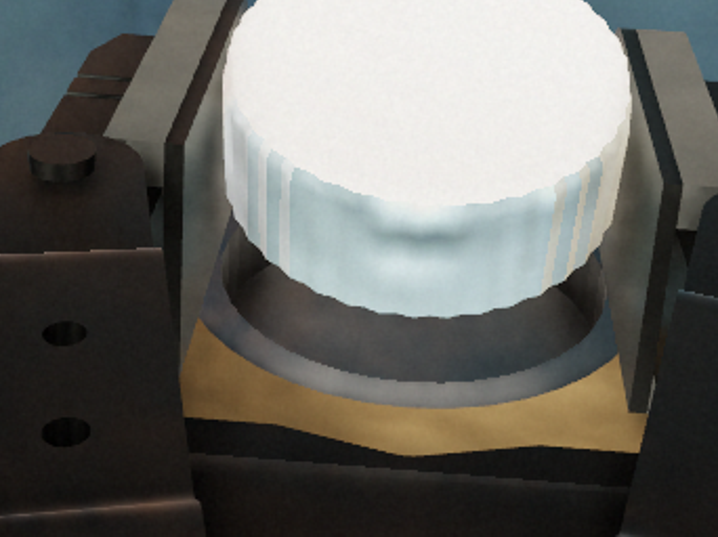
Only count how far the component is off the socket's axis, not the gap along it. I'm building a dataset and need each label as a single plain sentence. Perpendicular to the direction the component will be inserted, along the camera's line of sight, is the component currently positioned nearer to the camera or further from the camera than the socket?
It is positioned nearer to the camera.
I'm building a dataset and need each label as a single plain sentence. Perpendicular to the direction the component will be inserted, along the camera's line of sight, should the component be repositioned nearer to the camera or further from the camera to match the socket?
It should be repositioned further from the camera.
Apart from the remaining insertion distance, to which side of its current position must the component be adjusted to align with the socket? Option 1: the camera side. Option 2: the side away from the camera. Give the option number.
2
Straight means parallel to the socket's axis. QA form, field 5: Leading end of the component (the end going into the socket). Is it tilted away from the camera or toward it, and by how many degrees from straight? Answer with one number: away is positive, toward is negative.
16°
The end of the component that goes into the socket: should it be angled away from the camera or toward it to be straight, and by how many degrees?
Toward the camera, 16°
